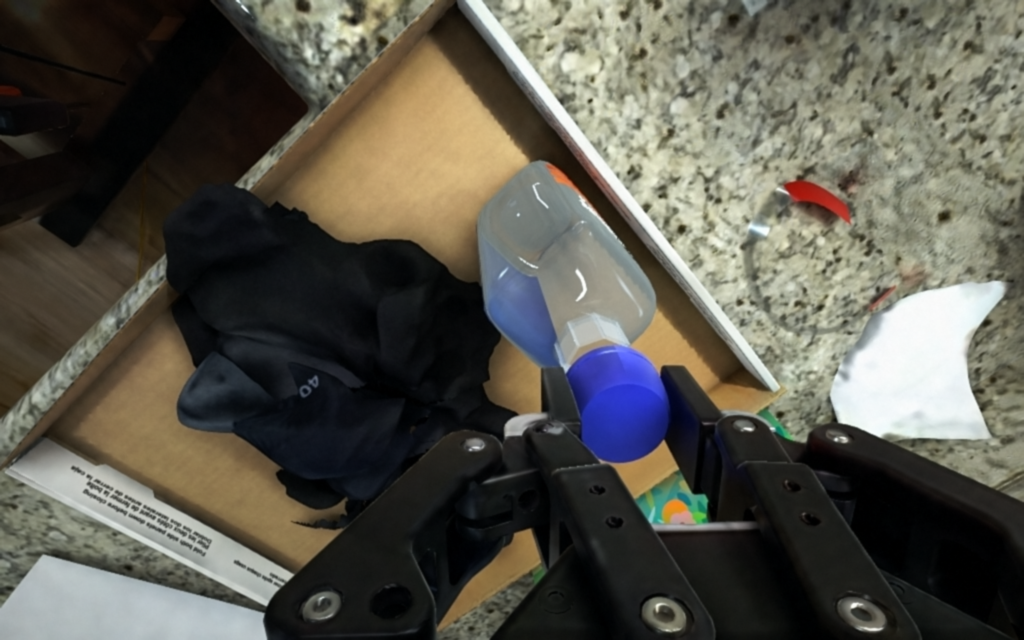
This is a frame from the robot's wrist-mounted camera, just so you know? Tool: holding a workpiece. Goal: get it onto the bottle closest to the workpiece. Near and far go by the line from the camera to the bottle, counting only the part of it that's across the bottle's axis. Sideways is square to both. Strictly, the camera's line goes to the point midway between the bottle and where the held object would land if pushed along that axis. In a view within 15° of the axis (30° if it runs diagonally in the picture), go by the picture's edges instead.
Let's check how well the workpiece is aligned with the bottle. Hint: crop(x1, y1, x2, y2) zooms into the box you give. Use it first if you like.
crop(510, 320, 670, 480)
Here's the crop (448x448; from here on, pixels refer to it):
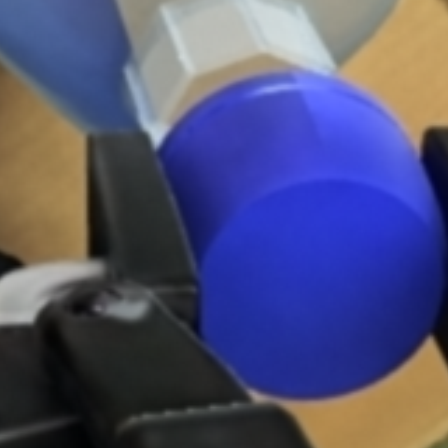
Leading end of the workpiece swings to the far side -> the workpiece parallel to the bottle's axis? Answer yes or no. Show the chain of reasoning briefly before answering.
If it were straight, the workpiece would be seen about 37° from end-on
It's seen about 28° from end-on
Its tail end leans 37 - 28 = 9° to the near side, so its leading end points to the far side
Answer: No
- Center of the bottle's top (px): (252, 134)
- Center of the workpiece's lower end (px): (278, 197)
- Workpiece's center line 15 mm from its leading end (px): (306, 260)
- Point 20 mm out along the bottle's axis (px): (295, 230)
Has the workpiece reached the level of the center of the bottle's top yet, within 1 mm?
No
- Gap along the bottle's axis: 14.0 mm
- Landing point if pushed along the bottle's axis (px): (249, 132)
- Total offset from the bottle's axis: 0.5 mm
